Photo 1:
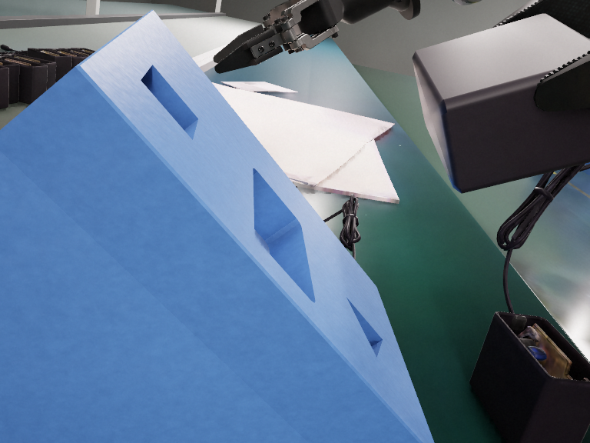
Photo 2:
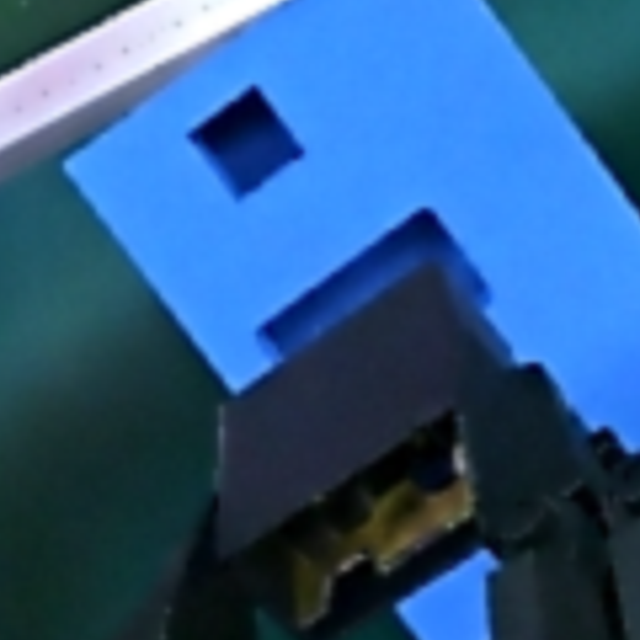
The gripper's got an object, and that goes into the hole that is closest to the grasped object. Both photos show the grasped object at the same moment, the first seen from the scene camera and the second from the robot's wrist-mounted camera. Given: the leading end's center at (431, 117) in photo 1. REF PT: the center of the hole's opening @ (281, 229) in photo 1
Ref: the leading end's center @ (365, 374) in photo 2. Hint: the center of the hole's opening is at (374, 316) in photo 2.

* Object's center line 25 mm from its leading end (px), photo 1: (521, 92)
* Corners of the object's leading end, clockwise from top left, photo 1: (409, 49), (439, 104), (456, 198), (425, 126)
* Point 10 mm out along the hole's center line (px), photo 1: (307, 210)
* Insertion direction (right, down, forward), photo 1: [-0.81, 0.55, 0.21]
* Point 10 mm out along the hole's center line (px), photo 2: (375, 326)
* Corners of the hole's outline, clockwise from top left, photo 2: (249, 333), (427, 203), (498, 298), (320, 428)
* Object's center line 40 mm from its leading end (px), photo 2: (391, 530)
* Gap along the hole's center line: 55 mm
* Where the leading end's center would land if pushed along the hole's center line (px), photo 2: (362, 310)
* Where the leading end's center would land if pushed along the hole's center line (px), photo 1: (276, 224)
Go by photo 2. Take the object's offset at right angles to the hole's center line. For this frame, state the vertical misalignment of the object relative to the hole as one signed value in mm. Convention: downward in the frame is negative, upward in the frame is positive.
+1 mm
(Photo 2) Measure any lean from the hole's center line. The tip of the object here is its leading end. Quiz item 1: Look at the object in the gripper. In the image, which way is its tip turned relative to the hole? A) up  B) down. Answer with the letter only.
A
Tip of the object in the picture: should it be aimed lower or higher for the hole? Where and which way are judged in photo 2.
lower
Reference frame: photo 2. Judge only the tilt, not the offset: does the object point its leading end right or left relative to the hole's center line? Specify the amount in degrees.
Left, 5 degrees
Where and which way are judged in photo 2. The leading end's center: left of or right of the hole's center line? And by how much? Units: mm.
Left, 3 mm
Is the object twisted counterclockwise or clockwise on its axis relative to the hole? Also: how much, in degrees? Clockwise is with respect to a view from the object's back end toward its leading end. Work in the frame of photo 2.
Counterclockwise, 1 degree
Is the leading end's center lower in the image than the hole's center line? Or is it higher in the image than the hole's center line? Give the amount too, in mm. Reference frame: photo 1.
Higher, 2 mm
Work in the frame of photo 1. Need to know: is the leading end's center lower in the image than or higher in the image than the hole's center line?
Higher
